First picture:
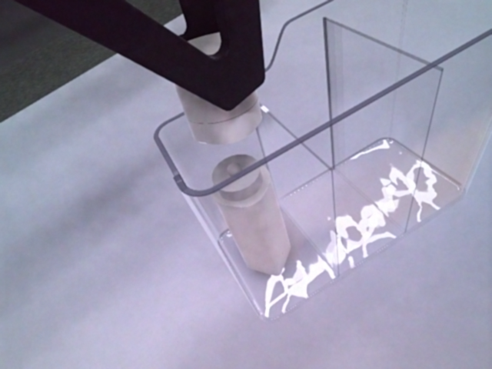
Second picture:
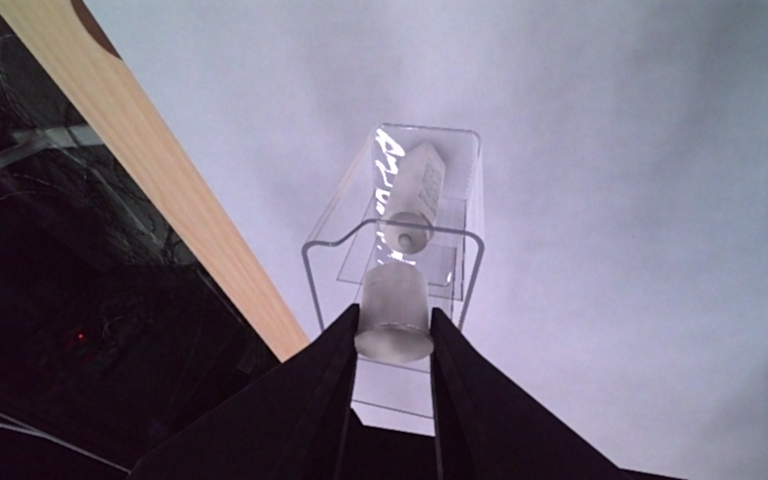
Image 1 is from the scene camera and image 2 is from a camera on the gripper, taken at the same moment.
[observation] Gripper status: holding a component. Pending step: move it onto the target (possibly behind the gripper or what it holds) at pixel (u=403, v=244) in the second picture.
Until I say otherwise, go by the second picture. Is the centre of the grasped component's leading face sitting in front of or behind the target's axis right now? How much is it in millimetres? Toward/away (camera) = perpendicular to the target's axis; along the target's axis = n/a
3.1 mm behind
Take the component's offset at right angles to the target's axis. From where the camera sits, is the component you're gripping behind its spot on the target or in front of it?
Behind
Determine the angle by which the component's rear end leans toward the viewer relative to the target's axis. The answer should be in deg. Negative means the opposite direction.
-4
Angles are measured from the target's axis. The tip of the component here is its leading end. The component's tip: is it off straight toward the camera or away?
Toward, by 4°.
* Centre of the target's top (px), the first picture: x=233, y=165
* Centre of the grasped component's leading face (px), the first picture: x=227, y=125
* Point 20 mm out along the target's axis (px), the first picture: x=217, y=124
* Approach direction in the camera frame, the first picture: [0.23, 0.63, 0.74]
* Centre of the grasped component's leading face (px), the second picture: x=395, y=281
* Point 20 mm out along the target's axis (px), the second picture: x=394, y=280
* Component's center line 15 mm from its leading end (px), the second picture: x=394, y=316
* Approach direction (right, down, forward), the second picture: [0.21, -0.66, 0.72]
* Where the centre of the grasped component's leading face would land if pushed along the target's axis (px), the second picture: x=403, y=249
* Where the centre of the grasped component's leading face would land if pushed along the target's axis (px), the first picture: x=240, y=161
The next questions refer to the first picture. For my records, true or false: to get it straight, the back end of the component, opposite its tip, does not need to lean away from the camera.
True
